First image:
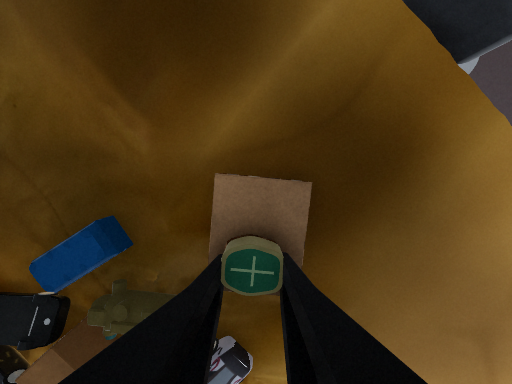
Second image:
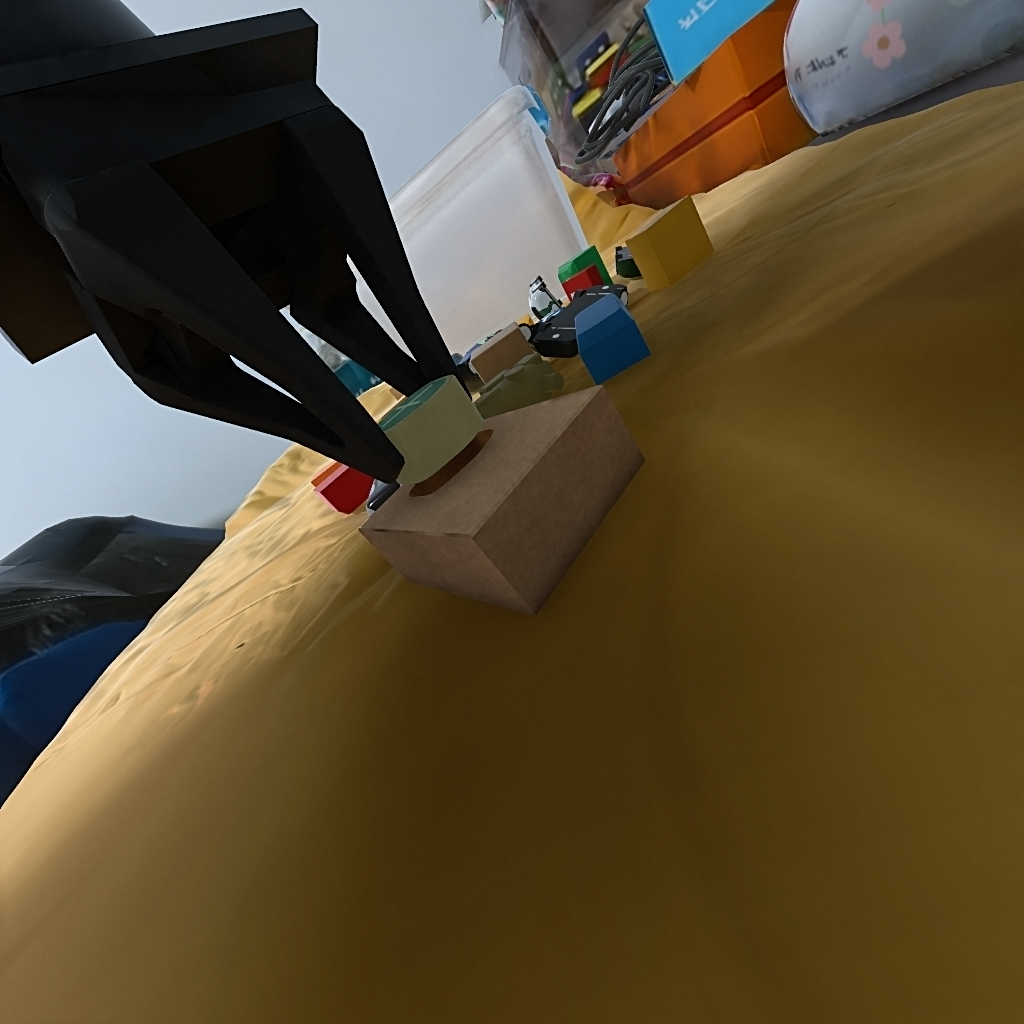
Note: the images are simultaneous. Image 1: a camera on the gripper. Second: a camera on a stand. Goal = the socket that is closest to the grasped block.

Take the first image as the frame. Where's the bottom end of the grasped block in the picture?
(252, 258)
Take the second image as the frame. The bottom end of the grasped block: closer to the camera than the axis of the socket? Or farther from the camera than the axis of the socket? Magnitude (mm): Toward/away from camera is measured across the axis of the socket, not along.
Closer, 0.9 mm
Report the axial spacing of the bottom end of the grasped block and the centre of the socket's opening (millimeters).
4.8 mm
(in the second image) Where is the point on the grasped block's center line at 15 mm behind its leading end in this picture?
(410, 408)
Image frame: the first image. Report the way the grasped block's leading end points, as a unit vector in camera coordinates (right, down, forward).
[-0.01, -0.03, 1.00]
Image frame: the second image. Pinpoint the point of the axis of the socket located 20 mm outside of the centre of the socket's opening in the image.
(408, 407)
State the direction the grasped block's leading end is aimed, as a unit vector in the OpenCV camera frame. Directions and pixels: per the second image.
[0.51, 0.73, 0.45]
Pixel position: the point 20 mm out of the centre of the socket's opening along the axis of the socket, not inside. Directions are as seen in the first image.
(251, 273)
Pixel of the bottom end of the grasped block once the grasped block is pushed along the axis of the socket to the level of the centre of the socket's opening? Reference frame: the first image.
(252, 255)
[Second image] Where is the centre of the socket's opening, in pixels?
(451, 462)
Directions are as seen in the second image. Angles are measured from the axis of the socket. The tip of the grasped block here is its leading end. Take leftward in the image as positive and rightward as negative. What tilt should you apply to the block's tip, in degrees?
-2°
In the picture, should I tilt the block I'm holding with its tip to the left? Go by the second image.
No
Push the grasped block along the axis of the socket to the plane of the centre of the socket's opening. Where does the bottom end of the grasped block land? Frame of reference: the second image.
(451, 463)
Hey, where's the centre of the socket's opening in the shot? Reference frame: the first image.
(251, 256)
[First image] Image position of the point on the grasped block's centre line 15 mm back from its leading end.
(252, 270)
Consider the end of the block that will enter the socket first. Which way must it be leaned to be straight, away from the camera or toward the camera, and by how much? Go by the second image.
Toward the camera, 3°
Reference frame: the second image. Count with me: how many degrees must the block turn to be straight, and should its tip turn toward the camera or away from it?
3 degrees, toward the camera.
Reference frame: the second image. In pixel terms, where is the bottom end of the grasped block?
(441, 450)
